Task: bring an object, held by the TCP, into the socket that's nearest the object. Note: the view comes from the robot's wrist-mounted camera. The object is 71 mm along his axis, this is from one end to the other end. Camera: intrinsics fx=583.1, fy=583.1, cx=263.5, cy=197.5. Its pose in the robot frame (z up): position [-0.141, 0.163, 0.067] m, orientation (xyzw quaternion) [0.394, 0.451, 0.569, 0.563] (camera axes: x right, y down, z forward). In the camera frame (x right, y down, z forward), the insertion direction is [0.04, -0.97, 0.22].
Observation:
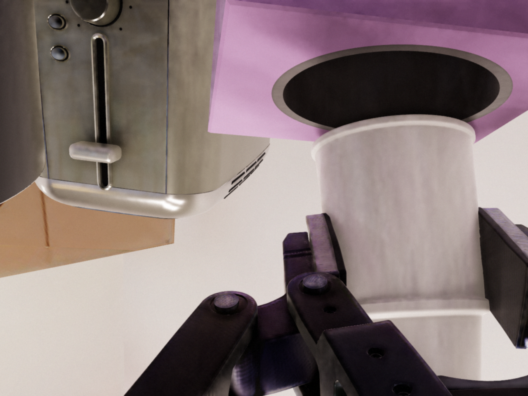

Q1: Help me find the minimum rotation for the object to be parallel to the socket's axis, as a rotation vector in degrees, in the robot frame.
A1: [4, 2, 2]
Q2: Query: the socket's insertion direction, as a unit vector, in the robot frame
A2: [0.49, 0.02, -0.87]
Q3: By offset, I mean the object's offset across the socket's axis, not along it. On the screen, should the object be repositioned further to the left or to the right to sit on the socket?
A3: It should be repositioned further to the left.
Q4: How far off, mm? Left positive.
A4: -0.8 mm
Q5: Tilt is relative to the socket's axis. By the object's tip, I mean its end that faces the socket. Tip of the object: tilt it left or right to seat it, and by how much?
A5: Right by 5°
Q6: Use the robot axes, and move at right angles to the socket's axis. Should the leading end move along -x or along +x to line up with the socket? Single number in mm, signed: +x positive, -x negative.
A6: -20.8
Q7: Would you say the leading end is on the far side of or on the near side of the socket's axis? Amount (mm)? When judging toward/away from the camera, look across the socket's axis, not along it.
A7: Far side, 25.1 mm
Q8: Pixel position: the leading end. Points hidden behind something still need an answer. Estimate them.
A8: [390, 143]
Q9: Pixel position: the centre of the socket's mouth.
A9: [387, 98]
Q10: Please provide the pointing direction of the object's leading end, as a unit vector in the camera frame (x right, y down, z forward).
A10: [-0.04, -0.97, 0.24]
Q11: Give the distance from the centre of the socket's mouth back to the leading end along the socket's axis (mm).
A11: 3.5 mm
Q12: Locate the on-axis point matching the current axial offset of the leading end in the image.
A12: [387, 111]
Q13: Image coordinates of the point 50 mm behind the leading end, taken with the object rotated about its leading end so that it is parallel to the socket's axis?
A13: [391, 320]
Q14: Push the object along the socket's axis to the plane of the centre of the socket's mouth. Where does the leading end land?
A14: [390, 131]
